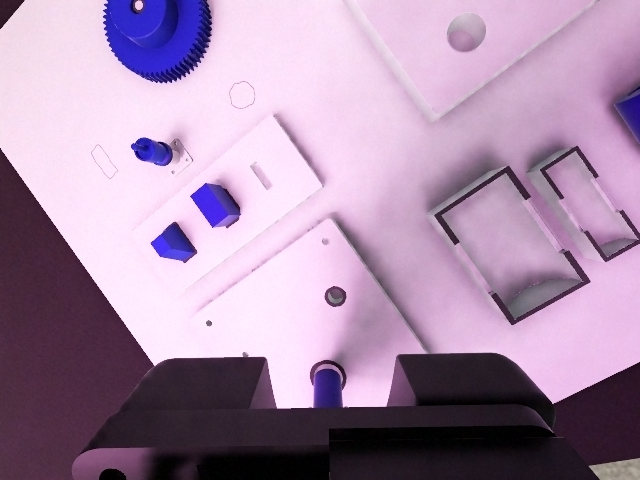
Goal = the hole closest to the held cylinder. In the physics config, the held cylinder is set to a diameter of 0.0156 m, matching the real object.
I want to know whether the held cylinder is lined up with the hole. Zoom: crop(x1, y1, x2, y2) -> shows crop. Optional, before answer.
crop(270, 320, 370, 420)
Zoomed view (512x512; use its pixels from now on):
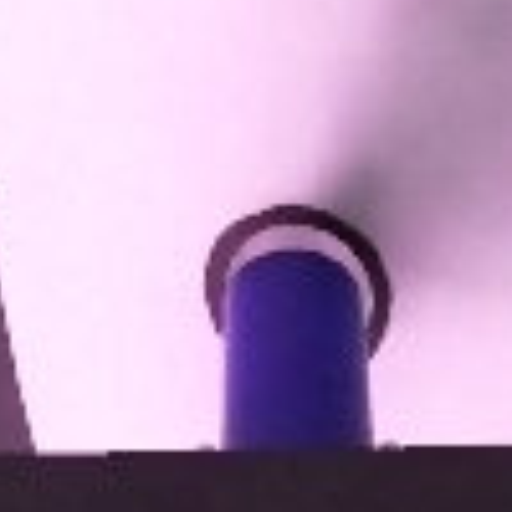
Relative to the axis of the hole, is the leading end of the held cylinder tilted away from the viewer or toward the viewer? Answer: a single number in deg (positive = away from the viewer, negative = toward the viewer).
-11
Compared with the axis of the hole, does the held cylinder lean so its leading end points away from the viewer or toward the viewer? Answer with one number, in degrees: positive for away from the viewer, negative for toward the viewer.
-11
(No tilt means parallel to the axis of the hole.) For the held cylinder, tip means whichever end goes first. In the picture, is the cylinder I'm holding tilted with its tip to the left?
Yes
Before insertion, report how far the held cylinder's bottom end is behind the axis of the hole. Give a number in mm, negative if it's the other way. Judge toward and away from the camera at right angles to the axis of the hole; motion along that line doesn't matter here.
-1.9
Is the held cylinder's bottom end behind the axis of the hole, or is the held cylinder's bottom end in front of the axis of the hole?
In front
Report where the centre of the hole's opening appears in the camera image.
(298, 295)
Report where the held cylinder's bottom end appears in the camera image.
(293, 300)
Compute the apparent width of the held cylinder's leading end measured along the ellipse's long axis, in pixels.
138 px
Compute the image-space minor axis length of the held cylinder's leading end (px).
108 px
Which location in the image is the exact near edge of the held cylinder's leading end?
(307, 245)
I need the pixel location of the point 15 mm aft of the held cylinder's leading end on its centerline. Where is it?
(296, 414)
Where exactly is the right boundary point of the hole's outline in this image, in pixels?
(371, 315)
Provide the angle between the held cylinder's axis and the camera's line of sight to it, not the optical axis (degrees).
45°
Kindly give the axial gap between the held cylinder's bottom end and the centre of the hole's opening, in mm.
4.1 mm
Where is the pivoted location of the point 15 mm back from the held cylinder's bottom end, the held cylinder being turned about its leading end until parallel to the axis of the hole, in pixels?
(274, 385)
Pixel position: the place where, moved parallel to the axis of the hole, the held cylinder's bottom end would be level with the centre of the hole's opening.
(297, 279)
